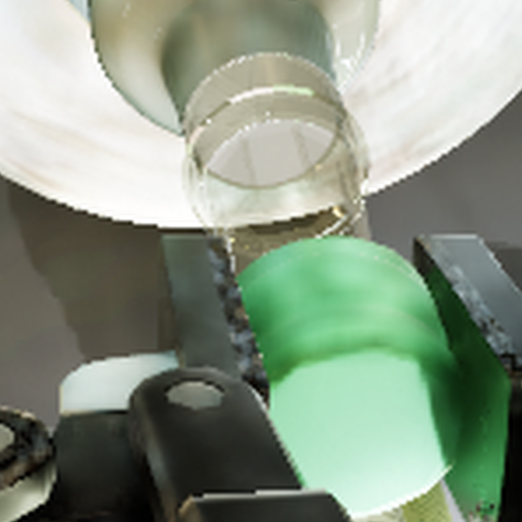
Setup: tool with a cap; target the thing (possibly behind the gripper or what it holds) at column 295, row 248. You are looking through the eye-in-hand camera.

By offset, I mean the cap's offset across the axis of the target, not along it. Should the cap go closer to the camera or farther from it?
Farther
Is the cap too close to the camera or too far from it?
Too close
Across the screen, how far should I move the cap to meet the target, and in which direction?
1 mm to the left
